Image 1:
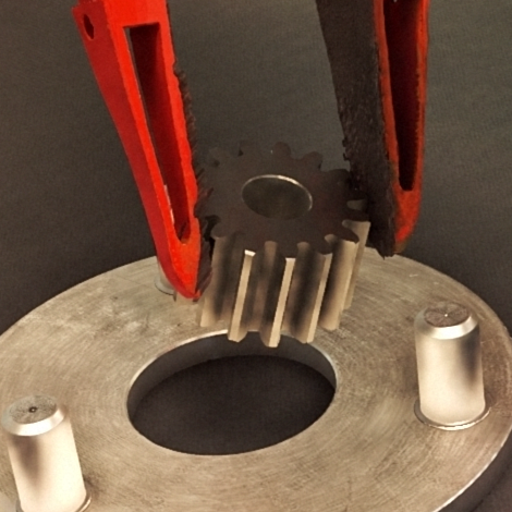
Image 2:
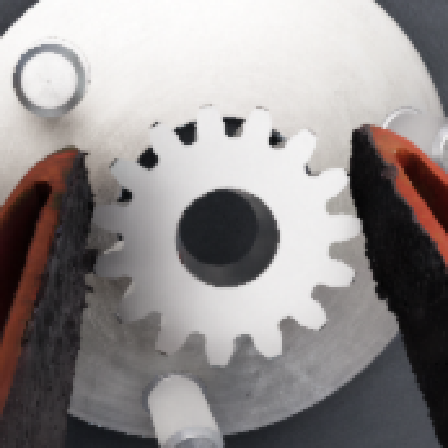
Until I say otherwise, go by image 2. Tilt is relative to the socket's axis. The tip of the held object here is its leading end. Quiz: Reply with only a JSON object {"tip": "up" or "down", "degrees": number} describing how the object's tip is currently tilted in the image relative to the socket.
{"tip": "down", "degrees": 14}
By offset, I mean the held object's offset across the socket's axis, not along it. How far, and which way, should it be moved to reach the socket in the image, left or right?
8.1 mm right
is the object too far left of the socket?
yes
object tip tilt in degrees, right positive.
11
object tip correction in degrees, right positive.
-11
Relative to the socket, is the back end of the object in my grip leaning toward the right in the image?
No
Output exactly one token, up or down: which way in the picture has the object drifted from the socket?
up
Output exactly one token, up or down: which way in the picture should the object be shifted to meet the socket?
down
